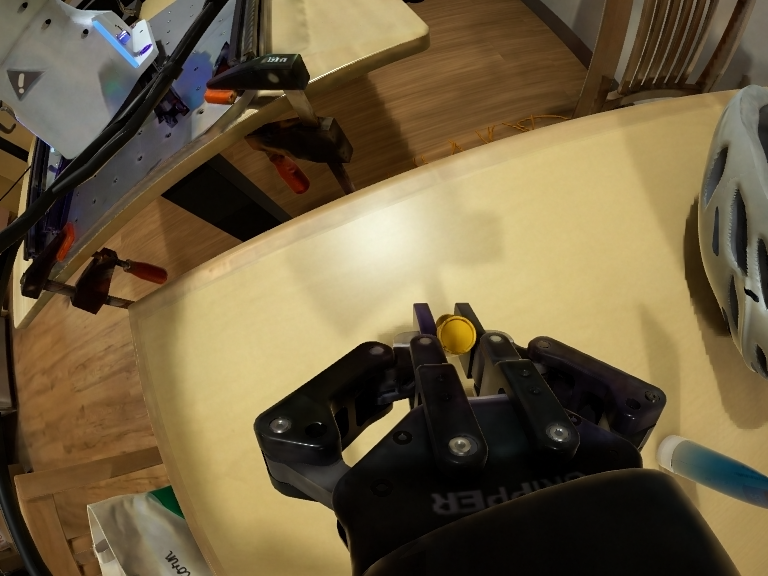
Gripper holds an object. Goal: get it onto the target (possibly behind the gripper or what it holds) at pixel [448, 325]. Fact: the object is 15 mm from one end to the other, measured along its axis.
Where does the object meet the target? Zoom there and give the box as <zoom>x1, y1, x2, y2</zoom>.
<zoom>410, 290, 510, 390</zoom>
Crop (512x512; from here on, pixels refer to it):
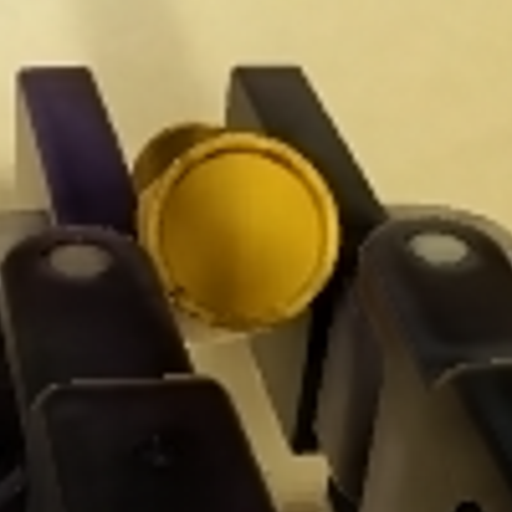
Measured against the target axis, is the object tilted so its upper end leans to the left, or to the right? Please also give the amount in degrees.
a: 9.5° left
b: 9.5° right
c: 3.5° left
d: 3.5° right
b
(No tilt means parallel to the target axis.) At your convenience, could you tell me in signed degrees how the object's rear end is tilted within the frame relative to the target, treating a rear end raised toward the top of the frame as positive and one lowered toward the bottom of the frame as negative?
+5.7°
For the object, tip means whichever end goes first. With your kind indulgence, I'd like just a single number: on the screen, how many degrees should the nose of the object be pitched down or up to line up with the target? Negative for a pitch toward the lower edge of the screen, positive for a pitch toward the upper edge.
+5.7°
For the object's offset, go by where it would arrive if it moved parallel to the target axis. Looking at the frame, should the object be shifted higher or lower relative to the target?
Higher
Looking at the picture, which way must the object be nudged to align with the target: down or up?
Up
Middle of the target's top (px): (199, 180)
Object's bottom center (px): (206, 255)
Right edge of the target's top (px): (254, 178)
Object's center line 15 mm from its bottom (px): (244, 232)
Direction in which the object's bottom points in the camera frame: [-0.01, 0.27, 0.96]
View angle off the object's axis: 13.3°
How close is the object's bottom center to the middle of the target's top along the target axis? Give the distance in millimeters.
Hard to tell from nearly end-on: probably 23 to 42 mm. A look from the side would help.
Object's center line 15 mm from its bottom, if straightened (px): (213, 252)
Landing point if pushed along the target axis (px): (194, 259)
